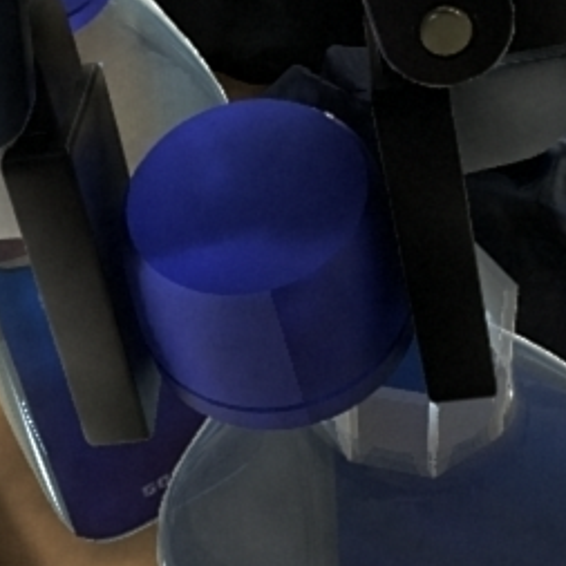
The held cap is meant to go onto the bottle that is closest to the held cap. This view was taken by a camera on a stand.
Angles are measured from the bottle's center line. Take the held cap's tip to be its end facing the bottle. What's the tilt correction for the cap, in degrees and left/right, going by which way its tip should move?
6° left
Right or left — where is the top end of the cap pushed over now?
It is pushed over to the left.
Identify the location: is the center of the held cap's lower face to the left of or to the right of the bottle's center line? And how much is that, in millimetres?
14.4 mm left
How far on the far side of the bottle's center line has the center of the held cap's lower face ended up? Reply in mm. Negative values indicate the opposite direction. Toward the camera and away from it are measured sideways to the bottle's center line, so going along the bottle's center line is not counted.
-2.4
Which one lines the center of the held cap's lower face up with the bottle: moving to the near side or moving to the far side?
far side
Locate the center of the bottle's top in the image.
(406, 305)
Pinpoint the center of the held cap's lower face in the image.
(280, 306)
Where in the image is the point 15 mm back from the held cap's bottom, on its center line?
(256, 228)
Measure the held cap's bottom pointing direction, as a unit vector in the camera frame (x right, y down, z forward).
[0.24, 0.68, 0.69]
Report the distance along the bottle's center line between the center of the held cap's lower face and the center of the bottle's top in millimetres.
4.5 mm
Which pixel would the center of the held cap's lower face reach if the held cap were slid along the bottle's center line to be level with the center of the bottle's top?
(283, 327)
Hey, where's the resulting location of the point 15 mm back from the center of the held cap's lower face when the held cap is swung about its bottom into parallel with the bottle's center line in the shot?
(270, 227)
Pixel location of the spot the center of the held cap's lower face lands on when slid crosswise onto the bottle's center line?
(406, 283)
